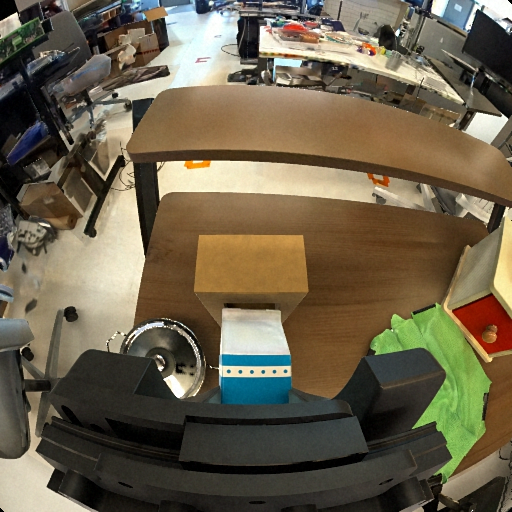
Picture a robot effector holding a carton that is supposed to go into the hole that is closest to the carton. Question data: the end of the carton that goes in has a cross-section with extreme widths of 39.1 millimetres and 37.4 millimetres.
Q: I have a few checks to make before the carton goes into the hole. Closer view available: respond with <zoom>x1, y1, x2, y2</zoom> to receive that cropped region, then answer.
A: <zoom>140, 200, 330, 390</zoom>
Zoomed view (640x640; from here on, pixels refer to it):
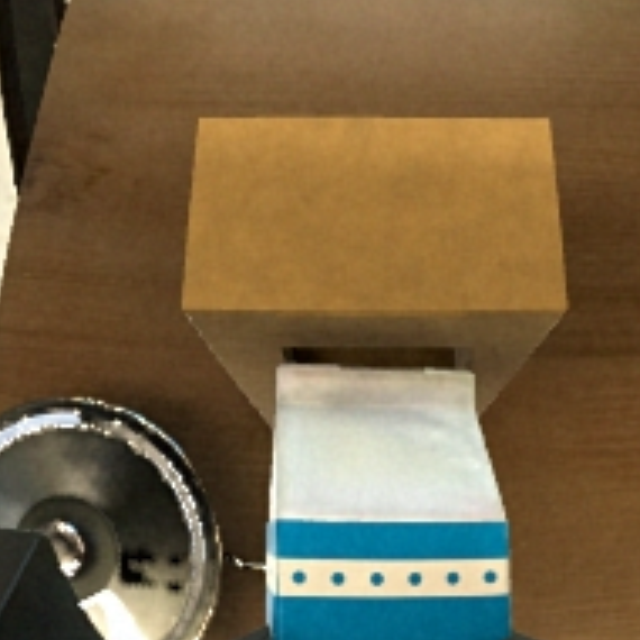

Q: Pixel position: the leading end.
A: (376, 367)

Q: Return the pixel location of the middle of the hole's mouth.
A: (375, 368)

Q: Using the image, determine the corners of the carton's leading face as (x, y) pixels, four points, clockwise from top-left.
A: (279, 361), (473, 367), (469, 370), (278, 365)

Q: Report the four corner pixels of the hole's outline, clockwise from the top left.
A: (276, 347), (476, 346), (456, 383), (292, 384)

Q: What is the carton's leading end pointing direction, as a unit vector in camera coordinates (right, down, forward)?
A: [-0.01, -0.91, 0.41]

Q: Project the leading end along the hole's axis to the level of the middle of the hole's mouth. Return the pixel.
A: (376, 340)

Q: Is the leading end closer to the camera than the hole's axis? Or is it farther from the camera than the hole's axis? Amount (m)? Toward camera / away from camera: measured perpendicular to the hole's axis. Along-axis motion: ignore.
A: Unclear from this view: somewhere between 0.0340 m closer and 0.0190 m closer. A closer look or another angle would help.

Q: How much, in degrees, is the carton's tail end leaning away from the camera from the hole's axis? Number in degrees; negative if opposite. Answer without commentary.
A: 0

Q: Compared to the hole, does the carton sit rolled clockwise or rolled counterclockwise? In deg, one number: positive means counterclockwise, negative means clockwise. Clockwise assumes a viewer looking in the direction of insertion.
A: -7
